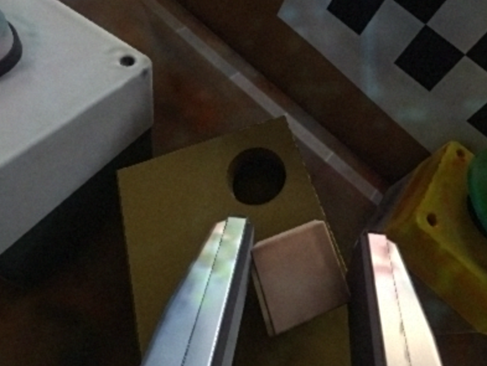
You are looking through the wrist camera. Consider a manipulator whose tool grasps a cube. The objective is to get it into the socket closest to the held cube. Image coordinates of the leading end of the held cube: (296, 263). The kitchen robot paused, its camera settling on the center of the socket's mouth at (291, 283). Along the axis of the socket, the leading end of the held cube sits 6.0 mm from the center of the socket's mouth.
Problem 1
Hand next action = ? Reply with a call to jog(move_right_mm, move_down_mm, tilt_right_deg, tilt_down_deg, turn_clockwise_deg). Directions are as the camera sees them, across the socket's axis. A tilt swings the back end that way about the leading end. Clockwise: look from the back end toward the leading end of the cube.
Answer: jog(-1.7, 5.7, -4, -9, -1)

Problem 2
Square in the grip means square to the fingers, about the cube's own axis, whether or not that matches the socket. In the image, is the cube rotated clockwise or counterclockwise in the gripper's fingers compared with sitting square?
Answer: counterclockwise
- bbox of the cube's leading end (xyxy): [255, 219, 338, 310]
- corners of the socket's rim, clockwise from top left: (248, 262), (311, 236), (337, 306), (269, 337)
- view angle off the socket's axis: 2°
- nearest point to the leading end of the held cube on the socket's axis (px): (290, 284)
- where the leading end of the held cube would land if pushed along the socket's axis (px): (297, 263)
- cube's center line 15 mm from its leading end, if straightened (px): (296, 261)
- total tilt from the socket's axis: 10°
